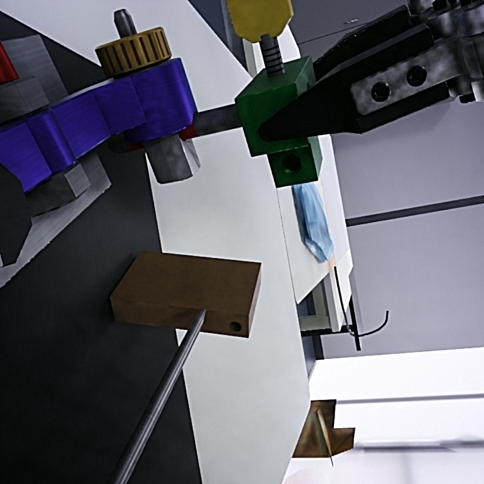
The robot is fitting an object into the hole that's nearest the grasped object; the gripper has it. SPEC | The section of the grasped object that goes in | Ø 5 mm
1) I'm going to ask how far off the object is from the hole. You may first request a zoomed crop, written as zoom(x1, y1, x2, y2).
zoom(130, 260, 270, 400)
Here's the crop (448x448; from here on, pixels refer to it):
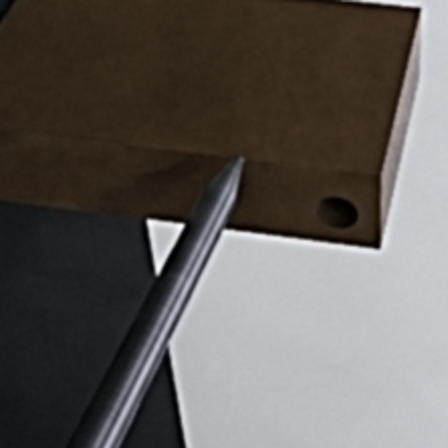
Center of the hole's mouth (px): (336, 212)
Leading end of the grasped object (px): (239, 158)
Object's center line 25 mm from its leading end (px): (188, 258)
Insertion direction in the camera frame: [0.18, -0.53, 0.83]
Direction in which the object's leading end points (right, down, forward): [0.18, -0.38, 0.91]
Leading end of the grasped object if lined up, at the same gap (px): (327, 248)
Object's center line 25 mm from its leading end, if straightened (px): (191, 284)
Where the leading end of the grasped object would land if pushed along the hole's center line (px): (252, 124)

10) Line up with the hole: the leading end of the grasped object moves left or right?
Right

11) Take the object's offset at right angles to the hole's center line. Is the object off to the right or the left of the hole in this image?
The left

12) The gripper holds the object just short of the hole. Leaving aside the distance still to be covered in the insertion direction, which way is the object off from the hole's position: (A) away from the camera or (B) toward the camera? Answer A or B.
B

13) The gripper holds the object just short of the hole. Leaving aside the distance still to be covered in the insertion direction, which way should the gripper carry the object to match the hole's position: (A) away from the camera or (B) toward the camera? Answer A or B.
A

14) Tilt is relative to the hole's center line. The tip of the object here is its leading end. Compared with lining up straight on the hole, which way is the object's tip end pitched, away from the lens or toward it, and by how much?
Away from the lens, 10°

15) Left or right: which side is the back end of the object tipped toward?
Left
